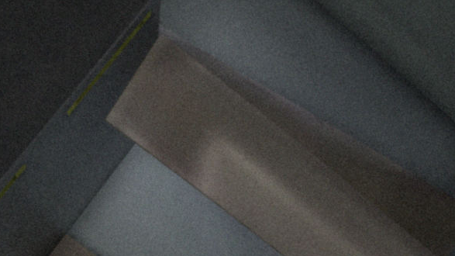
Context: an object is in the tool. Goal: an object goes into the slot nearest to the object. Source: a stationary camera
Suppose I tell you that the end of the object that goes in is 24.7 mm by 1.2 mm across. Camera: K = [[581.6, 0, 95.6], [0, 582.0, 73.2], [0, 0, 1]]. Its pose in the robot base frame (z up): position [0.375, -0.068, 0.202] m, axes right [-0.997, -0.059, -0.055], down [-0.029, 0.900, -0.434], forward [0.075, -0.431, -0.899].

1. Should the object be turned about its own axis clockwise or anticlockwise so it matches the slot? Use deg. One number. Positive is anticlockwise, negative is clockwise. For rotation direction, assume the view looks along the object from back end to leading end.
2
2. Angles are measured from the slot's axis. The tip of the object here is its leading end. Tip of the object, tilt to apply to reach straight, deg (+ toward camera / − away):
-19°
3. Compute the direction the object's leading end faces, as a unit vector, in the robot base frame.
[0.81, -0.49, 0.33]
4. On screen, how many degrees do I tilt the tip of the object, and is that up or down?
4°, down
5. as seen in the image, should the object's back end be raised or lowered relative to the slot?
it should be raised.
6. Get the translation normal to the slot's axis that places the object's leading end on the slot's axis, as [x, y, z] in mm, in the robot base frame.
[0.2, 0.2, 0.2]
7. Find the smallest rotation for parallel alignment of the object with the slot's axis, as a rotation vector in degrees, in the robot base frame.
[11, 16, -3]
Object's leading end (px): (131, 73)
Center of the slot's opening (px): (110, 61)
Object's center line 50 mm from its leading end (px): (305, 206)
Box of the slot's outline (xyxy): [75, 19, 143, 105]
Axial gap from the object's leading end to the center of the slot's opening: 5.6 mm
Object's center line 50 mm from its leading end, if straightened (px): (333, 206)
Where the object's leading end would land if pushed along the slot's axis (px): (111, 60)
